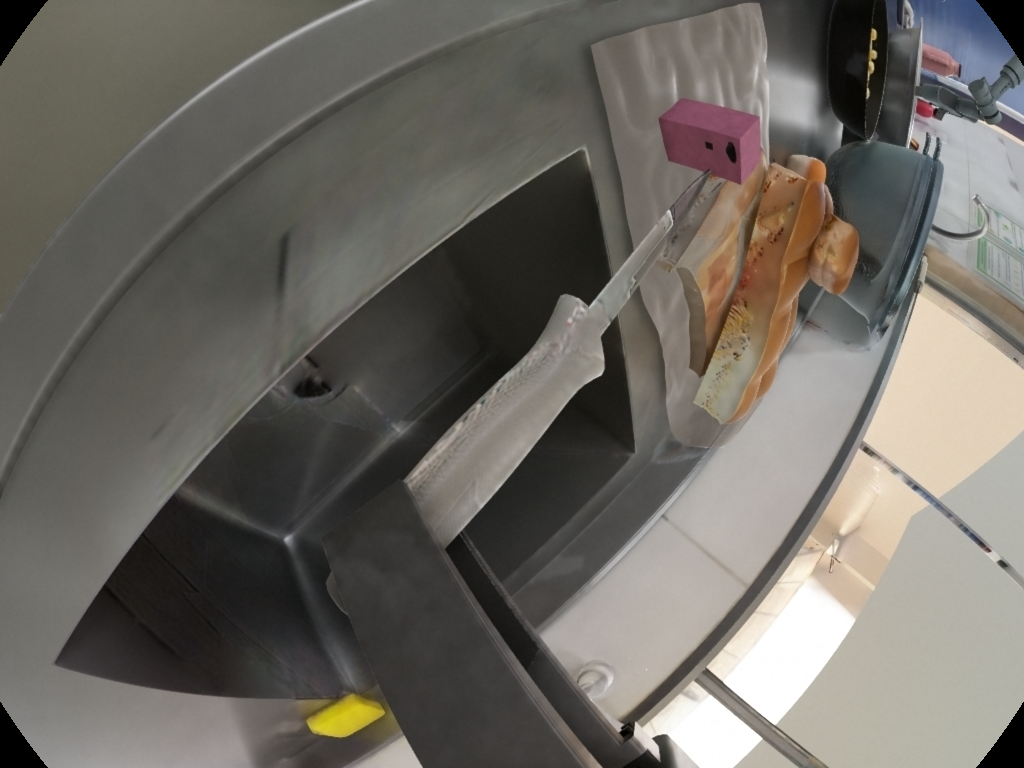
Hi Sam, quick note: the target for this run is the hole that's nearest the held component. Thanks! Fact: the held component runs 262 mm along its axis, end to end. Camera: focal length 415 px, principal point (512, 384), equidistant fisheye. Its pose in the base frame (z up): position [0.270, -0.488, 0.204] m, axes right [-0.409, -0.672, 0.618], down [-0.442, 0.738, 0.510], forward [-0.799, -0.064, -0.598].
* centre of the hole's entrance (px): (730, 152)
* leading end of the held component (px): (709, 171)
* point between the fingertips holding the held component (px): (398, 534)
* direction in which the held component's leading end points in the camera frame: [0.62, -0.71, 0.32]
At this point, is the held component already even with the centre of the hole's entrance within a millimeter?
no
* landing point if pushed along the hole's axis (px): (731, 146)
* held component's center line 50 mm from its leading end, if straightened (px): (664, 221)
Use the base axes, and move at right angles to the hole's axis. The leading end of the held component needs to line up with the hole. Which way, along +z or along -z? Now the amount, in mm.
-z, 1.1 mm
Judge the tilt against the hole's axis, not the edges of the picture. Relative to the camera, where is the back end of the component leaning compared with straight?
Toward the camera
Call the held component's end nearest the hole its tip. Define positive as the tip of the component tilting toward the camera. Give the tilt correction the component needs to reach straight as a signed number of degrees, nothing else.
15
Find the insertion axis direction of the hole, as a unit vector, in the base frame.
[0.00, -1.00, 0.00]
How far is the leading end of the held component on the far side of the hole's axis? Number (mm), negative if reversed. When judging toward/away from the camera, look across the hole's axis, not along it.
-4.4
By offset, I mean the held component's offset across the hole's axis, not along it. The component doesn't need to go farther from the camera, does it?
Yes, it does.
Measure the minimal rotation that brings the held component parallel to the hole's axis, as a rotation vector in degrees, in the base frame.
[-10, 0, 11]
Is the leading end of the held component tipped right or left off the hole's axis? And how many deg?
left, 1°
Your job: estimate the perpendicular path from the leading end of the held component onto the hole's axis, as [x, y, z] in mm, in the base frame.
[-4.6, 0.0, -1.1]
